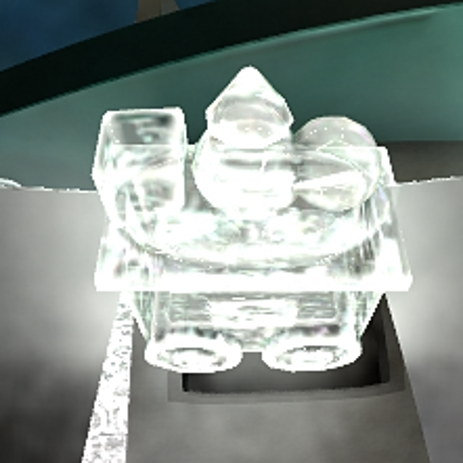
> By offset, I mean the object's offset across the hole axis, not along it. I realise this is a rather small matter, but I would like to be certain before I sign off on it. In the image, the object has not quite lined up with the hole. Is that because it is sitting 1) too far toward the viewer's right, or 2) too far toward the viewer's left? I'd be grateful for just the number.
2

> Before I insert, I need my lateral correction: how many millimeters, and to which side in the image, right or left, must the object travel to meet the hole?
8.1 mm, right

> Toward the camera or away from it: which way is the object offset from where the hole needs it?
Away

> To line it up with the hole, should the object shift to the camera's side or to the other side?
the camera's side
